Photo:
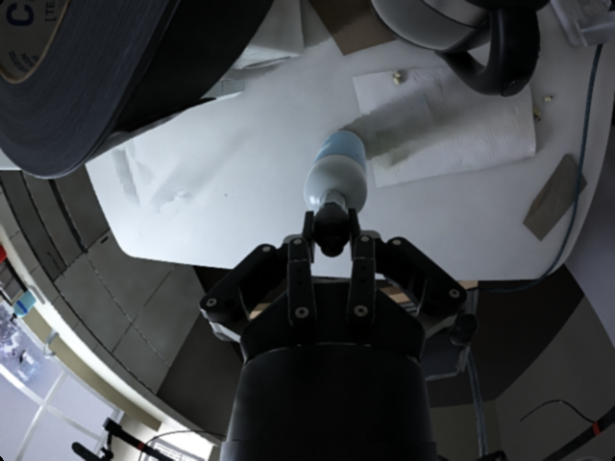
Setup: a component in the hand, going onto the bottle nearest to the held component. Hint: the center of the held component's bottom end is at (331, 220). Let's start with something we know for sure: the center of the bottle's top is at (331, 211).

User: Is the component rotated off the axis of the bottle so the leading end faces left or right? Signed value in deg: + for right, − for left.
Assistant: -6
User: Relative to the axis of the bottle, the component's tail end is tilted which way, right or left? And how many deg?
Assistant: Right, 6°
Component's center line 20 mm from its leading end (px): (331, 235)
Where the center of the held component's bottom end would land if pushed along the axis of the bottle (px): (334, 206)
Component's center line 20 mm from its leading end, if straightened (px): (328, 235)
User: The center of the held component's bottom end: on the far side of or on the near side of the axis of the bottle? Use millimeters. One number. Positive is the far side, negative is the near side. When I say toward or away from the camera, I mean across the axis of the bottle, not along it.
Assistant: -4.9
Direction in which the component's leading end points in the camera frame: [0.06, -0.56, 0.83]
